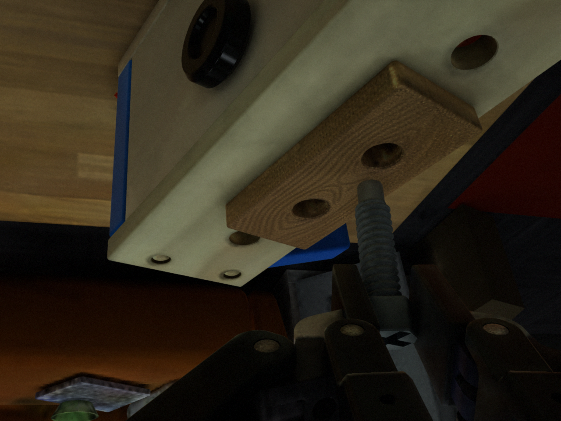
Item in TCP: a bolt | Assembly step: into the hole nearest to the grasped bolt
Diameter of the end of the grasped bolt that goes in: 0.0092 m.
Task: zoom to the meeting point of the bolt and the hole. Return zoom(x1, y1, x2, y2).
zoom(280, 80, 490, 290)
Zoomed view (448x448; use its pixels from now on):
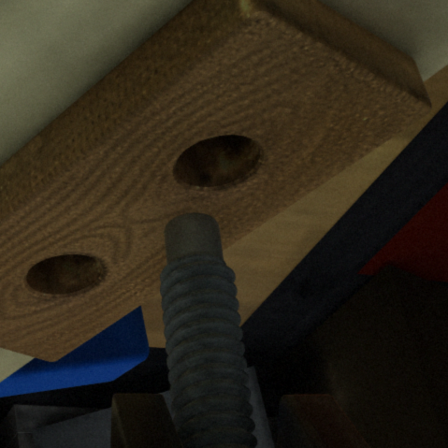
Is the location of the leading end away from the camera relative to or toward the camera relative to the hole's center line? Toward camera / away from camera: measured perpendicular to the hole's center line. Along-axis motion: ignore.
Away
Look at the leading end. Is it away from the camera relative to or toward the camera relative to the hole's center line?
Away
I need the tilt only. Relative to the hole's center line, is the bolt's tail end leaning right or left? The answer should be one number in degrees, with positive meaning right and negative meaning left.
-5.3
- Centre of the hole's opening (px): (218, 163)
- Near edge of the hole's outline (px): (212, 138)
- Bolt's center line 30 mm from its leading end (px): (211, 403)
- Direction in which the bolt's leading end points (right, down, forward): [-0.01, -0.85, 0.53]
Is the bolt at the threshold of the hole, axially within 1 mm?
No
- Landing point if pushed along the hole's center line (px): (181, 185)
